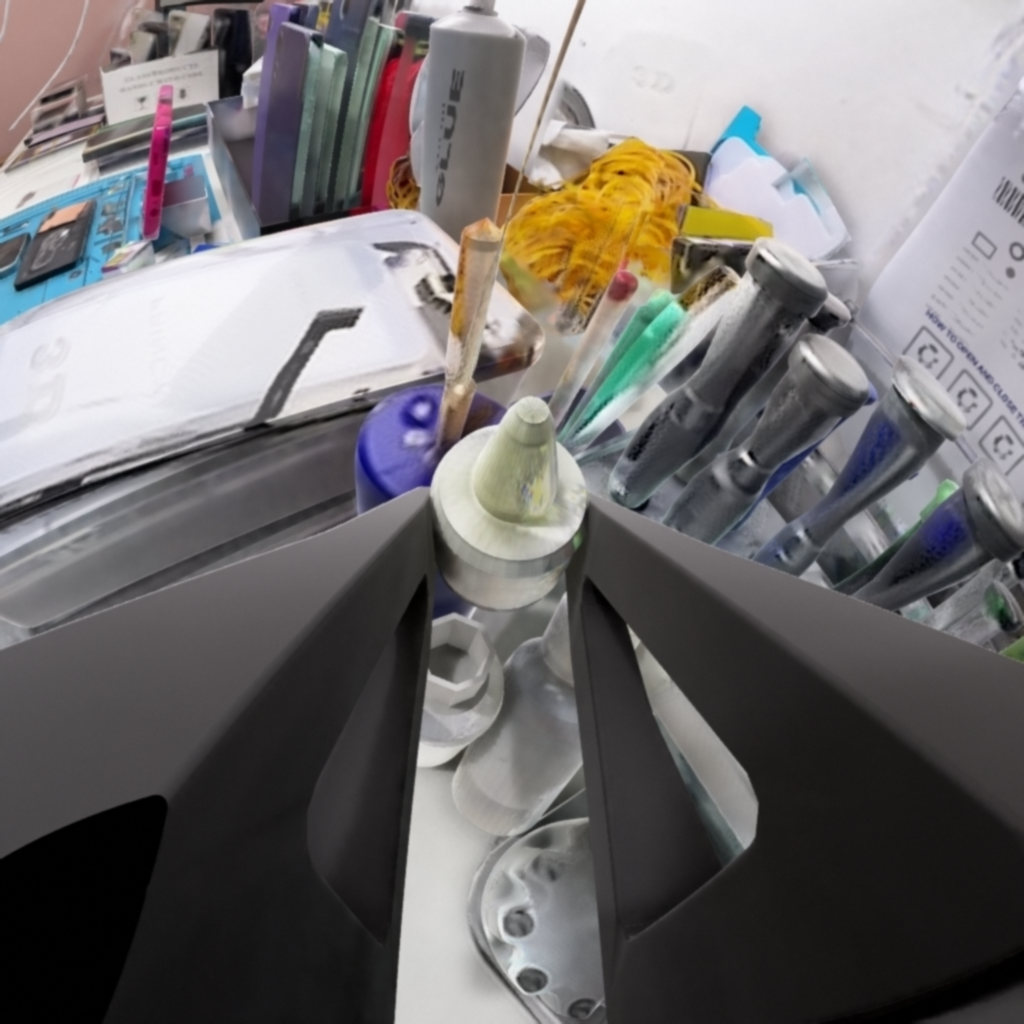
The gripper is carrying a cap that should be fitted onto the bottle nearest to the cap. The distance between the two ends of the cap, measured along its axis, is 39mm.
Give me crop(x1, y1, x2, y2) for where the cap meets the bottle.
crop(260, 250, 830, 820)
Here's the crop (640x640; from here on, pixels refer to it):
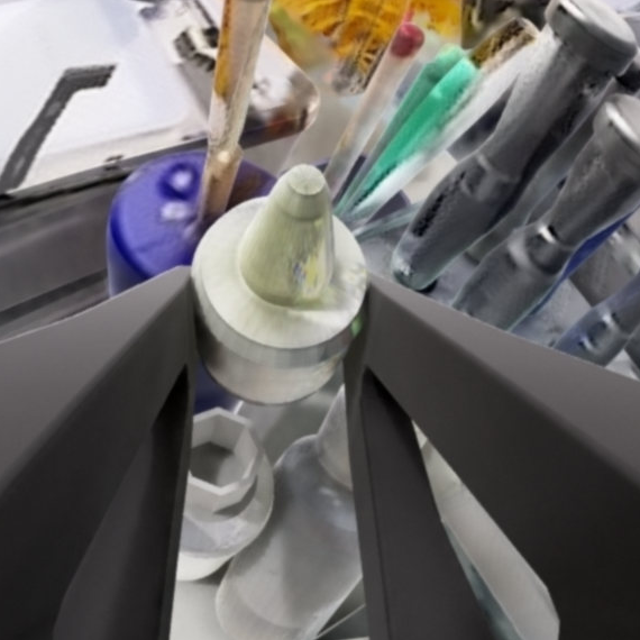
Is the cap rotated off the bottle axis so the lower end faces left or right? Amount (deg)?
4 degrees right
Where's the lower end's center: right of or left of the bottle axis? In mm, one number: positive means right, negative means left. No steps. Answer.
0.4
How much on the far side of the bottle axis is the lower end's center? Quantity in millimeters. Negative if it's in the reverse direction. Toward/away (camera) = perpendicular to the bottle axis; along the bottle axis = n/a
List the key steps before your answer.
Lower end at (267, 335), bottle at (219, 450)
Gap along the axis ≈ 33.1 mm
Pushed straight on, it lands at (236, 412)
Its miss has a component of 41.7 px away from the camera
Scale that way ≈ 4.68 px/mm
Offset = 41.7 / 4.68 = 8.9 mm
Answer: 8.9
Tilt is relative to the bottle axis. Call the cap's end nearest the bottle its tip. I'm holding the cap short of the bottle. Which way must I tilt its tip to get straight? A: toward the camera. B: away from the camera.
A
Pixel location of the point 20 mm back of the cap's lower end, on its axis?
(279, 272)
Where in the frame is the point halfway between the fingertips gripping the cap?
(273, 308)
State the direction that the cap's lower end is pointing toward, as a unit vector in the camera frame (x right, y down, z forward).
[-0.09, 0.44, 0.89]
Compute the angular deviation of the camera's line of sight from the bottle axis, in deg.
18
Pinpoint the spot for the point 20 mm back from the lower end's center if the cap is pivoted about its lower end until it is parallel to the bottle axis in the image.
(298, 258)
